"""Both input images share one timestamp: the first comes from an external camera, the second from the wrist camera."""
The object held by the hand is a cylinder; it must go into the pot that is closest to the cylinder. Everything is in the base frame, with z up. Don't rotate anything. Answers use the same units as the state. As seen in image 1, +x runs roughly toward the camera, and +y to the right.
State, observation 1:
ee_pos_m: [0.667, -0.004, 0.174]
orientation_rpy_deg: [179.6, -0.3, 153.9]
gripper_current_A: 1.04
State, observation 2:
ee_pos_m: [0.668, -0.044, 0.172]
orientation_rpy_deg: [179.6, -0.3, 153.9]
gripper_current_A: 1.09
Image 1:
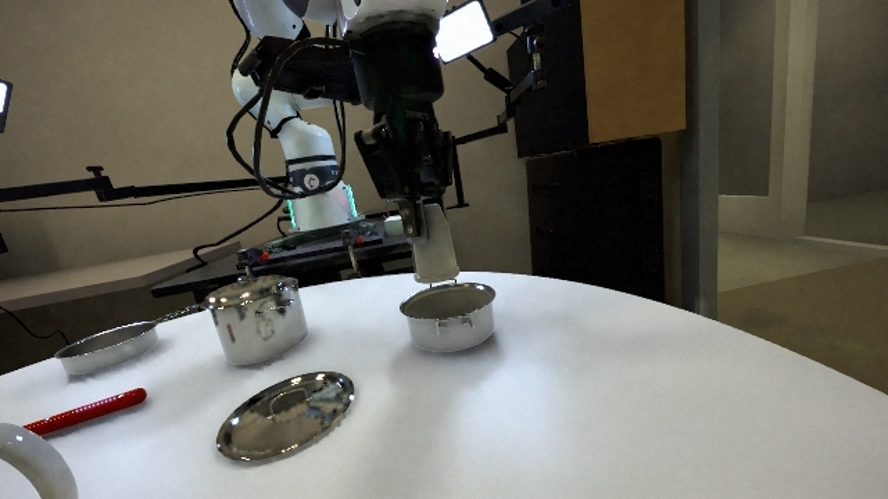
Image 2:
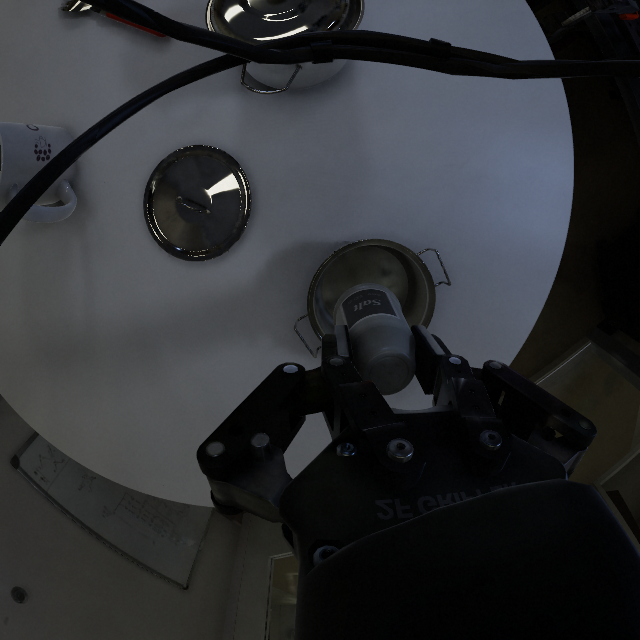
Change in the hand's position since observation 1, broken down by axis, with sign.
[0.001, -0.040, -0.002]
